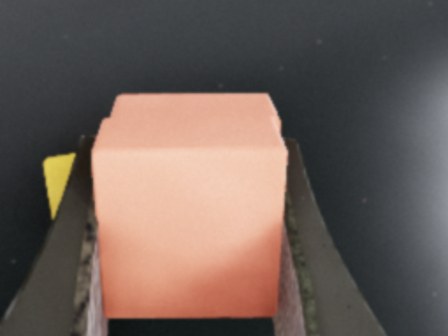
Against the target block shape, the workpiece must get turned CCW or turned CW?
CCW
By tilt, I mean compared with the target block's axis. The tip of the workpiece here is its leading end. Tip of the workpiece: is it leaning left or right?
Right.
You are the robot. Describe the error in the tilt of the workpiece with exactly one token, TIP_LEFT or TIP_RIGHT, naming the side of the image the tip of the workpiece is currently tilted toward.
TIP_RIGHT
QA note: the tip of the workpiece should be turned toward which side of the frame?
Left
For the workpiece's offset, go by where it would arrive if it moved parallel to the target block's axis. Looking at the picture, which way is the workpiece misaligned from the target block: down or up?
Up
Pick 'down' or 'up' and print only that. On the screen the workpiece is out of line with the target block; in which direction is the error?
up
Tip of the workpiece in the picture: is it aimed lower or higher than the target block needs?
higher
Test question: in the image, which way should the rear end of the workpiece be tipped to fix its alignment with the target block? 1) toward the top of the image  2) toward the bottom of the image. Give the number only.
1
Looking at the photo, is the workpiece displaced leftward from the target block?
No
